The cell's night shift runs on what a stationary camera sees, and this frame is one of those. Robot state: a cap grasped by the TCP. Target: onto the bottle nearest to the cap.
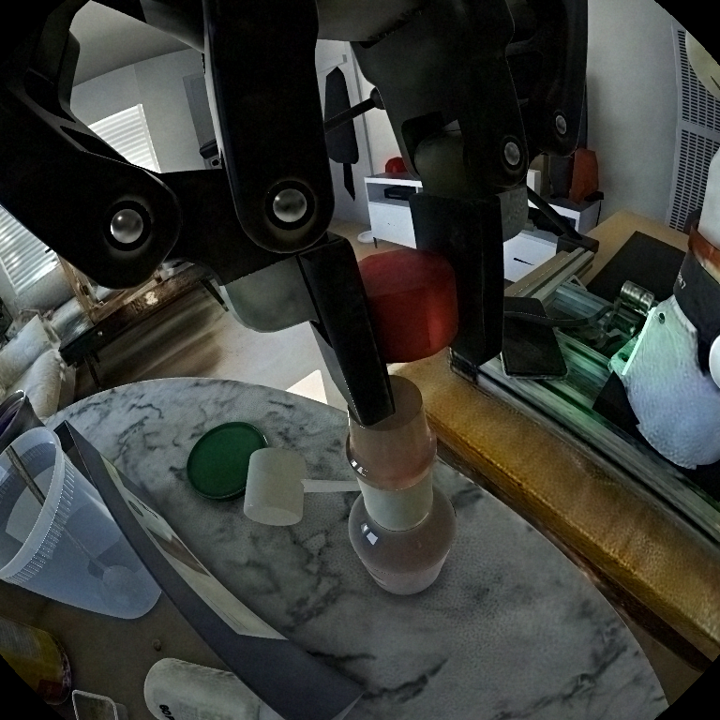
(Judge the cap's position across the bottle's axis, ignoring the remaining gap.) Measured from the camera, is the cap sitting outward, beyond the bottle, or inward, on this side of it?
Outward
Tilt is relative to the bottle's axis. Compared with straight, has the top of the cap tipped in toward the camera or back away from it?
It has tipped 3 degrees back away from the camera.
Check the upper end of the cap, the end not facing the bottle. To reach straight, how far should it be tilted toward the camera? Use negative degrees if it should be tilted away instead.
3°
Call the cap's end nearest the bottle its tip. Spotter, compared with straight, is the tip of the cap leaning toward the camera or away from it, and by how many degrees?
Toward the camera, 3°
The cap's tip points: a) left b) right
b
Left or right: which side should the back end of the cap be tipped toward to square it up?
Right
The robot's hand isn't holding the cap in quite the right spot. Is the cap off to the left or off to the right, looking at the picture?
It's off to the right.
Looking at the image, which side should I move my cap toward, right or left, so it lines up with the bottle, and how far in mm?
Left, 6.3 mm
